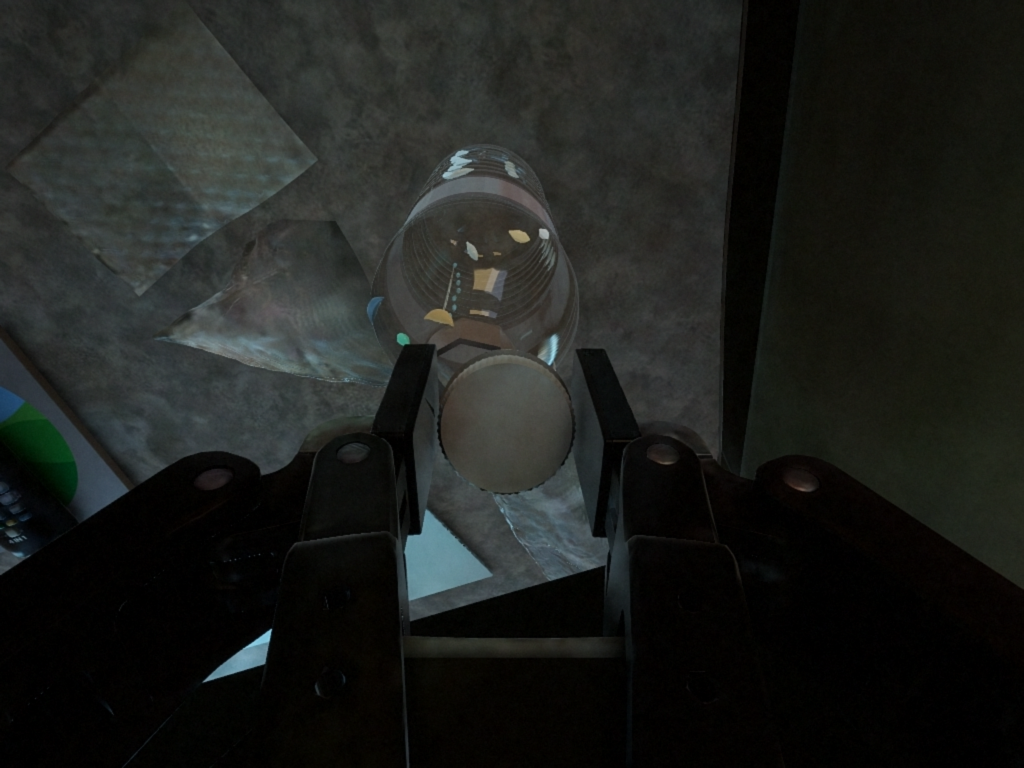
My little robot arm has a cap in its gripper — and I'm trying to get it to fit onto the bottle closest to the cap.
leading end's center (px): (505, 415)
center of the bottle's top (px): (469, 384)
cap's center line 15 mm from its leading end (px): (506, 428)
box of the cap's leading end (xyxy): [439, 349, 571, 480]
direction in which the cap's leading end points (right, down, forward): [-0.02, -0.11, 0.99]
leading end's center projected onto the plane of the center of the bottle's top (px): (505, 398)
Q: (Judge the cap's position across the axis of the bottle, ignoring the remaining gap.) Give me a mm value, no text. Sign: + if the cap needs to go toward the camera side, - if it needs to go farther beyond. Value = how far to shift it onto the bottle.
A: 3.5
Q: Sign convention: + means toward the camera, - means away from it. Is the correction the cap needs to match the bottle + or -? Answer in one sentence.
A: The correction is +.
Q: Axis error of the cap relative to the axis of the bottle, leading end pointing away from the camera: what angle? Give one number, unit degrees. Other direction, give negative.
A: 23
